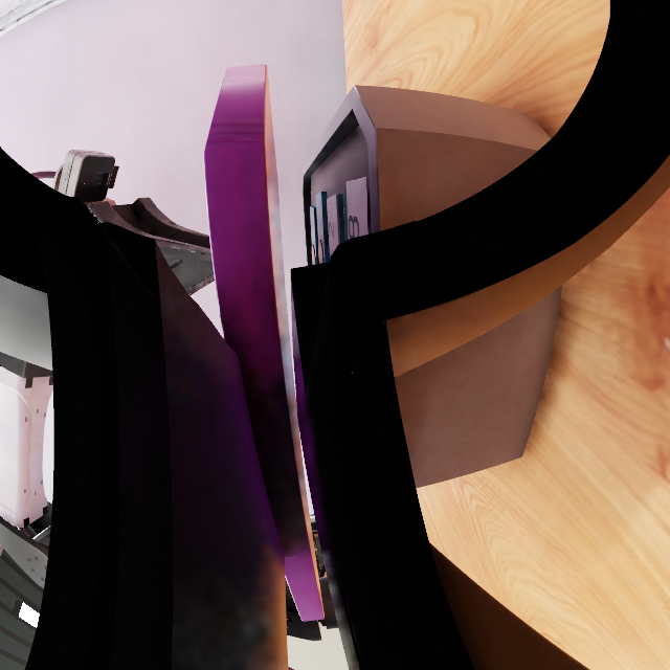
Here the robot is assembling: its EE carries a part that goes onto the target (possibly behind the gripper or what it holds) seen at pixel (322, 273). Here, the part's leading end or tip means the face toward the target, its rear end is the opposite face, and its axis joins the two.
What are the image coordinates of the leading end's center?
(286, 313)
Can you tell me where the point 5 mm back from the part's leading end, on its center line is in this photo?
(274, 314)
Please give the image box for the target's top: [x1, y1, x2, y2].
[300, 57, 374, 527]
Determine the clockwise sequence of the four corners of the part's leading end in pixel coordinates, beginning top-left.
(263, 5), (328, 634), (291, 354), (277, 177)
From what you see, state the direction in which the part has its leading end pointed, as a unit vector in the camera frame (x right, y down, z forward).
[0.99, -0.09, 0.13]
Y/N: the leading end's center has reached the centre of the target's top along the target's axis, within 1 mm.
no
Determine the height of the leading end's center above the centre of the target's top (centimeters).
2.01
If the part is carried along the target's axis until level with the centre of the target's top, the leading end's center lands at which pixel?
(334, 308)
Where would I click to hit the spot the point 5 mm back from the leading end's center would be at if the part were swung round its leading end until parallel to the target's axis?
(274, 314)
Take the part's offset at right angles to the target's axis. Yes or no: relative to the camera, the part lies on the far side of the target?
No
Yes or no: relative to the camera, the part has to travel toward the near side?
No
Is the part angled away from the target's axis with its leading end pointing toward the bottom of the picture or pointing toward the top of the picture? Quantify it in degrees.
1° down
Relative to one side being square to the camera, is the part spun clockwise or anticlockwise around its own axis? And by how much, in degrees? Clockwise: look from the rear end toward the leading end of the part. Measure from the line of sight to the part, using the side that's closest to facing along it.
18° clockwise
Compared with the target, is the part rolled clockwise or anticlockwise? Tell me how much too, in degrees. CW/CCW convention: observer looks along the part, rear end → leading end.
1° clockwise
